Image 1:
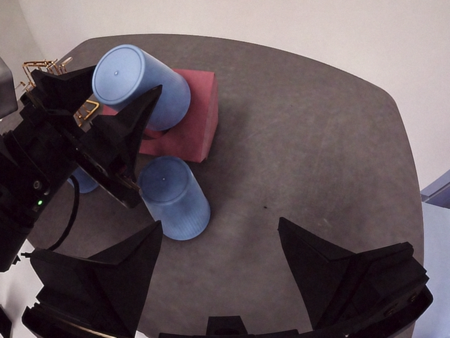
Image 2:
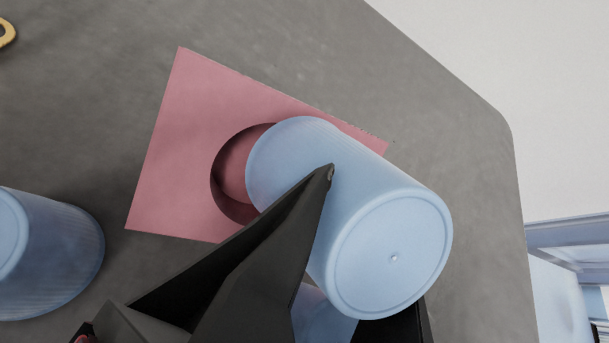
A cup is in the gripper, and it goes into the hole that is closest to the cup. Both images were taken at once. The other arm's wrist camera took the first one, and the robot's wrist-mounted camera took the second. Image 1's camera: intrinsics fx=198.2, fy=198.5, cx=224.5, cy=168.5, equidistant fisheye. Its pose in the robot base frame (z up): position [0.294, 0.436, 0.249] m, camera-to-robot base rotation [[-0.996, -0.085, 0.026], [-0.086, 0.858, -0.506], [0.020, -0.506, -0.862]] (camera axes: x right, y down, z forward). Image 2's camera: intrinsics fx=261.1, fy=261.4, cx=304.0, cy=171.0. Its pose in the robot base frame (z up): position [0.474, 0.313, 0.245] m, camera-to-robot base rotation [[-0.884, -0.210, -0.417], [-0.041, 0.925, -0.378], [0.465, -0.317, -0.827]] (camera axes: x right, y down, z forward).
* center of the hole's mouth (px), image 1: [148, 109]
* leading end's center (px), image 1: [160, 99]
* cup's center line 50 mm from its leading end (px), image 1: [144, 89]
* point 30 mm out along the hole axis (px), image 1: [139, 107]
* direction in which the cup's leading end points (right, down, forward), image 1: [0.06, -0.10, 0.99]
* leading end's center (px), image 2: [302, 173]
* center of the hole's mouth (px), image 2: [271, 179]
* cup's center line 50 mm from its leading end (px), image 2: [330, 199]
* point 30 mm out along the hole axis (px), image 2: [280, 199]
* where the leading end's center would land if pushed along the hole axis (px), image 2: [299, 170]
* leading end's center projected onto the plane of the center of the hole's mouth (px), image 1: [162, 100]
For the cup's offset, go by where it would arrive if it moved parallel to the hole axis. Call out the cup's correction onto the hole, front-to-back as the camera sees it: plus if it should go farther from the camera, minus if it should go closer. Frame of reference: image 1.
+15.8 mm
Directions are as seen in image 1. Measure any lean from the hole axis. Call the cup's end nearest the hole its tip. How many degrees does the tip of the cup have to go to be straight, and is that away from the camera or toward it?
2.8°, away from the camera
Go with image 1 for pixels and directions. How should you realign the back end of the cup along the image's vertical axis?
Tilt it down
